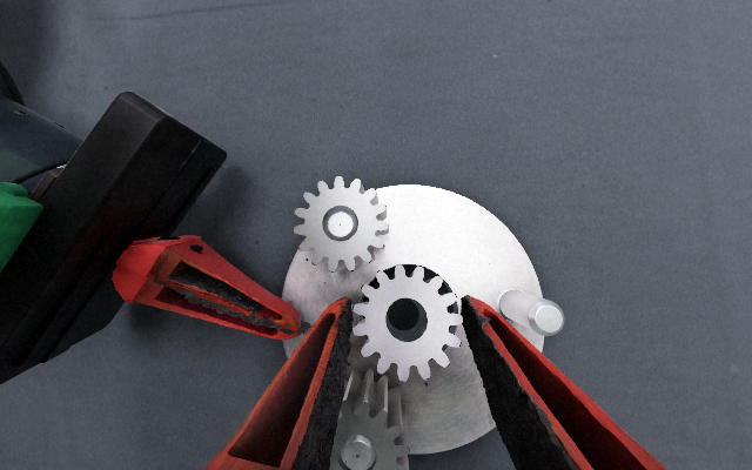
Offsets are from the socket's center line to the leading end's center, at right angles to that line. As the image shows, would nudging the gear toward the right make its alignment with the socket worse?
No
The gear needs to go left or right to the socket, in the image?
Right
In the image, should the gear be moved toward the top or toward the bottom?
Bottom
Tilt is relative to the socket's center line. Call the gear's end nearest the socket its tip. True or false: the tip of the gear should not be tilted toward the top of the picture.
False
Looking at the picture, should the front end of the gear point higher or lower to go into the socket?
higher
